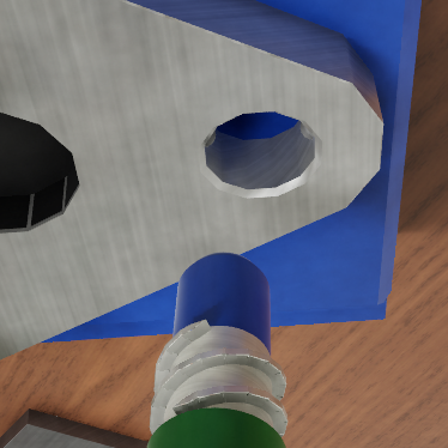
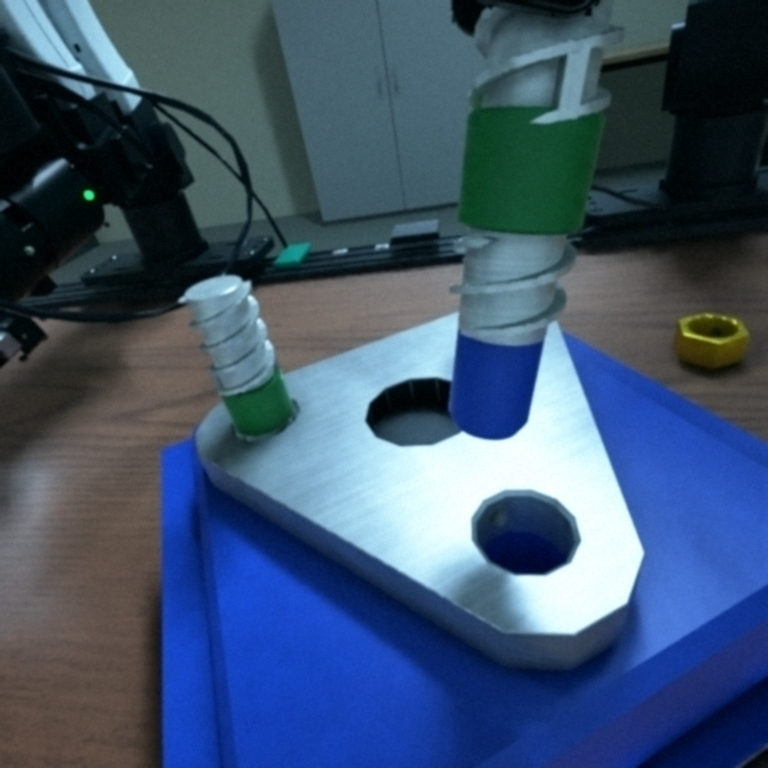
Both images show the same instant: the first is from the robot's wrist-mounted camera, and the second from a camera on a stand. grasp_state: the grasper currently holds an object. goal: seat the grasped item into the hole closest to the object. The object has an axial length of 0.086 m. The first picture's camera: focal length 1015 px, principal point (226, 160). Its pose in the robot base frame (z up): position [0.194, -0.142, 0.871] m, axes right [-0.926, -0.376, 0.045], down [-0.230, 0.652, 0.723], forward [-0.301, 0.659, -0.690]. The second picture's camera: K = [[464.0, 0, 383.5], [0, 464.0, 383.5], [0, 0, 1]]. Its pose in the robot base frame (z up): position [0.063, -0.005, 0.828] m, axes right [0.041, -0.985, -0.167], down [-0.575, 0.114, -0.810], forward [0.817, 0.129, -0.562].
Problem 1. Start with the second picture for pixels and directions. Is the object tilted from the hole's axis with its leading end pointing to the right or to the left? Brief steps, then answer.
Leading end at (486, 424)
50 mm back along its center line: (529, 149)
If it were straight, that would be at (471, 158)
The difference has a component of 59.1 px to the right
At about 6.98 px/mm, that's 59.1 / 6.98 = 8.5 mm
Its tail end leans asin(8.5 / 50) = 10° that way, so its leading end points to the left
Answer: Left
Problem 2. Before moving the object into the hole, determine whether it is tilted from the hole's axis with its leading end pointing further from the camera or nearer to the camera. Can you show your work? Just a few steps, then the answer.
If it were straight, the object would be seen about 49° from end-on
It's seen about 60° from end-on
Its tail end leans 60 - 49 = 11° further from the camera, so its leading end points nearer to the camera
Answer: Nearer
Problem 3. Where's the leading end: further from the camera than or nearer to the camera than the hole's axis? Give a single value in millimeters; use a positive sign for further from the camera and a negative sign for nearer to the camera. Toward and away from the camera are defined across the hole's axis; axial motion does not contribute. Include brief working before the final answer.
The second picture: leading end at (486, 424), hole at (523, 528)
The first picture: leading end at (224, 280), hole at (260, 156)
Let g be the gap along the axis, d the offset away from the second picture's camera, and s the offset to the right in the second picture
s ≈ -7.1 mm
In the second picture it looks 19.7 mm out along the axis: 0.61 g + 0.79 d + 0.04 s = 19.7
In the first picture it looks 20.9 mm out along the axis: 0.72 g - 0.4 d - 0.56 s = 20.9
Solving: g = 26.3 mm, d = 5.0 mm
Answer: 5.0
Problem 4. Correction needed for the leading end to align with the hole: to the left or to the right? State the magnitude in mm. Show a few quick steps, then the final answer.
Leading end at (486, 424), hole at (523, 528)
Gap along the axis ≈ 26.2 mm
Pushed straight in, it lands at (491, 509)
Its miss has a component of 32.2 px to the left
Scale that way ≈ 4.52 px/mm
Offset = 32.2 / 4.52 = 7.1 mm
Answer: 7.1 mm right
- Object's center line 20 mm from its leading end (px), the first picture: (220, 361)
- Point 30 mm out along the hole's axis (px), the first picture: (272, 284)
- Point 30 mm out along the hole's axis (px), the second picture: (524, 426)
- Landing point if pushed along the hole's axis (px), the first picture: (218, 170)
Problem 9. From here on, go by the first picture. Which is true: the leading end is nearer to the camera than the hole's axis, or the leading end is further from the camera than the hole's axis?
Further
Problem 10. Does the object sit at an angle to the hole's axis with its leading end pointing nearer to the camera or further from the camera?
Further
